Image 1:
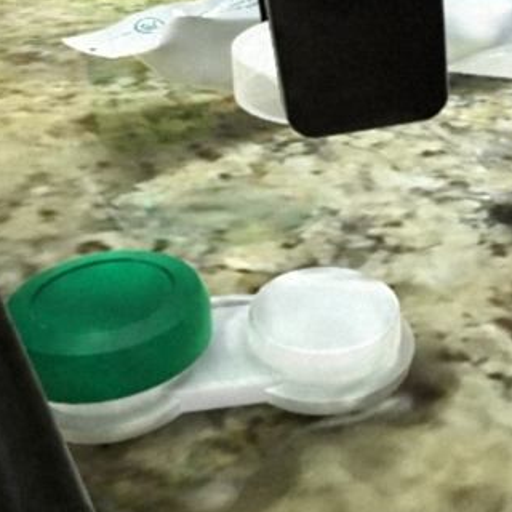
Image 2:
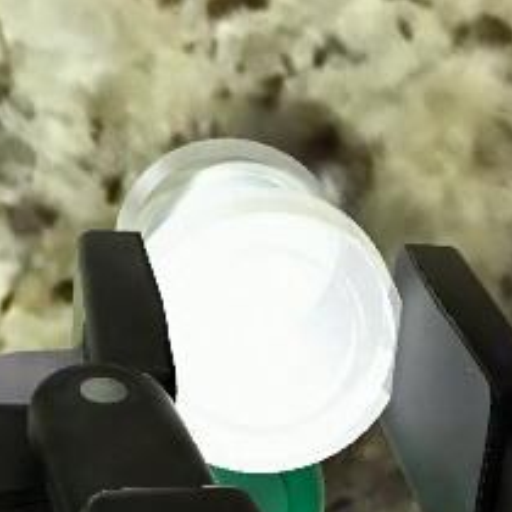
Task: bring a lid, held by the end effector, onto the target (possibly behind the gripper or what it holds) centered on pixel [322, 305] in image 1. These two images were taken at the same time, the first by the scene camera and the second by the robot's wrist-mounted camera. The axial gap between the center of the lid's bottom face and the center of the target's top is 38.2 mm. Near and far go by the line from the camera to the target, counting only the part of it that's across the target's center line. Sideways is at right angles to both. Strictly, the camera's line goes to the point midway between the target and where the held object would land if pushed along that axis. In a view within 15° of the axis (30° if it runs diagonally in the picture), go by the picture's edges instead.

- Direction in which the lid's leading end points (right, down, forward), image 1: [0.04, 0.88, 0.47]
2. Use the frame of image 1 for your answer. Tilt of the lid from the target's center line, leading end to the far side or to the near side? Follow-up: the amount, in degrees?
2 deg to the far side
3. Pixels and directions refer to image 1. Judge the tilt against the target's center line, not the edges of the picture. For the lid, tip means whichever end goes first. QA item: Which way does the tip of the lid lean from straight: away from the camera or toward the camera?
The tip leans 2° away from the camera.
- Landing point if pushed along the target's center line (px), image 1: (344, 297)
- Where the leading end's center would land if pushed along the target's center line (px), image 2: (222, 230)
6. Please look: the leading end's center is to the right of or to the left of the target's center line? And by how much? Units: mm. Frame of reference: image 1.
4 mm right
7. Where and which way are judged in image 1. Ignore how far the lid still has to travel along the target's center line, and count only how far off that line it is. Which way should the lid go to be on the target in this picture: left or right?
left
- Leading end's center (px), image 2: (255, 319)
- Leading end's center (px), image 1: (341, 85)
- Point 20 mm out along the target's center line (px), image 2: (248, 303)
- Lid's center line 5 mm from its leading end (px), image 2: (262, 337)
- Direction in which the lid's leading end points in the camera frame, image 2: [0.01, -0.28, 0.96]
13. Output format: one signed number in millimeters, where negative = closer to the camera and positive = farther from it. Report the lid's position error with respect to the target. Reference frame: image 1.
2
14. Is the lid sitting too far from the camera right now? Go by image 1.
Yes
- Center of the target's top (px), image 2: (232, 258)
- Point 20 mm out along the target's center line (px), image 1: (319, 199)
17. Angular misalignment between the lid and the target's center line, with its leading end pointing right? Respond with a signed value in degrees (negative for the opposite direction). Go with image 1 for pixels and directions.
3
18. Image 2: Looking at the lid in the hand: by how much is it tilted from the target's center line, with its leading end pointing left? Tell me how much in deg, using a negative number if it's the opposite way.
0
